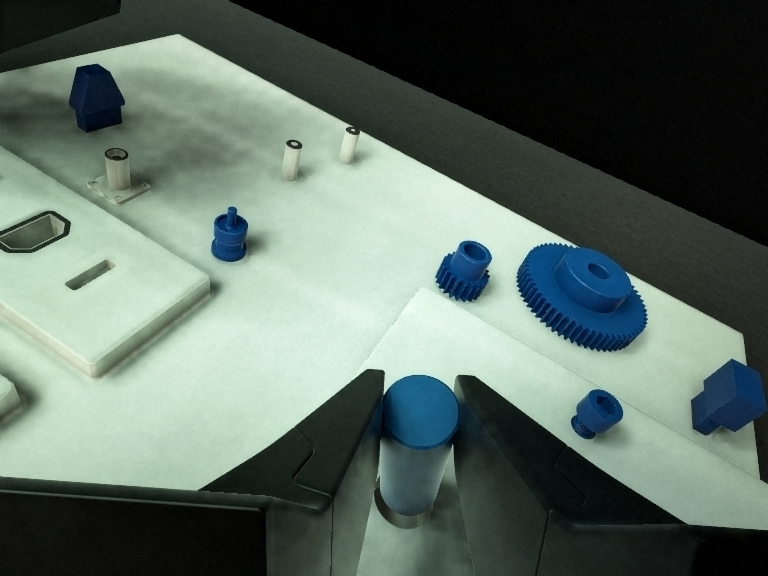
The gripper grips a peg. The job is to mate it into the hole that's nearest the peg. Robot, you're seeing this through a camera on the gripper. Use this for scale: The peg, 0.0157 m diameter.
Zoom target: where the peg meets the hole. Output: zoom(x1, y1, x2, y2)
zoom(320, 350, 540, 570)
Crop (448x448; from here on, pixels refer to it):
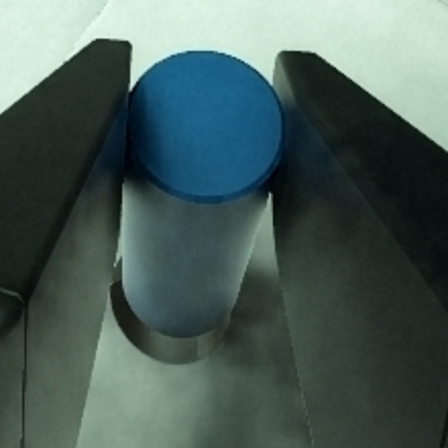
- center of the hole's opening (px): (171, 297)
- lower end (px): (180, 276)
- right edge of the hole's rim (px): (230, 304)
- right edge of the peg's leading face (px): (239, 278)
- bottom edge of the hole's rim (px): (173, 363)
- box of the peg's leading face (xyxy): [122, 218, 238, 339]
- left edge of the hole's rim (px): (110, 290)
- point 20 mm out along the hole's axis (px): (220, 231)
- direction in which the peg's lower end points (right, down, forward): [-0.01, 0.62, 0.79]
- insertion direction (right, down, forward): [-0.27, 0.68, 0.68]
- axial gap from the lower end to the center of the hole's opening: 3.0 mm
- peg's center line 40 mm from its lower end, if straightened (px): (295, 121)
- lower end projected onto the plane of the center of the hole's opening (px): (173, 285)
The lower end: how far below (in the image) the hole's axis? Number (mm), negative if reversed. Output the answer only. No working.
-1.7
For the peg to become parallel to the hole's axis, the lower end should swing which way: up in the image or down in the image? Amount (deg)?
down, 7.3°
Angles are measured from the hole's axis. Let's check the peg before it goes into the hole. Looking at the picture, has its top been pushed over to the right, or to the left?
Left
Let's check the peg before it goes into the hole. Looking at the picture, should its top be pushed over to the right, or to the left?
Right
